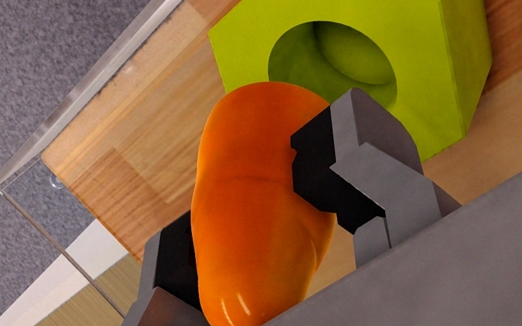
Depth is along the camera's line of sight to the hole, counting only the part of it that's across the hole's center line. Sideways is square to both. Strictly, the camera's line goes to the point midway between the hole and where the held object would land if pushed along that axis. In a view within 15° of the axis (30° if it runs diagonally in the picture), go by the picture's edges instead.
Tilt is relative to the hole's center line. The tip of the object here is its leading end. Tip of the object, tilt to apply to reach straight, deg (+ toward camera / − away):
7°
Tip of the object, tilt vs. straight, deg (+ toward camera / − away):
-7°
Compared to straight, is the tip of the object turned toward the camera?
No
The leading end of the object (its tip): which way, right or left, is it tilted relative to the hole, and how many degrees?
Left, 11°
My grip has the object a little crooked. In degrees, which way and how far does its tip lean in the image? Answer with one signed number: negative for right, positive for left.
11°
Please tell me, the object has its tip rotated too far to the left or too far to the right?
Too far to the left.
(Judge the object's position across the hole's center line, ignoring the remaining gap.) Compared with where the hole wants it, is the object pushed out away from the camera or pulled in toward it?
Pushed out
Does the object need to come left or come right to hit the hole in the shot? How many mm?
Right, 1.0 mm
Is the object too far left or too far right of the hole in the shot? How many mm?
Left, 1.0 mm
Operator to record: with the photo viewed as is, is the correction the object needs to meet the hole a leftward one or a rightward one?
Rightward
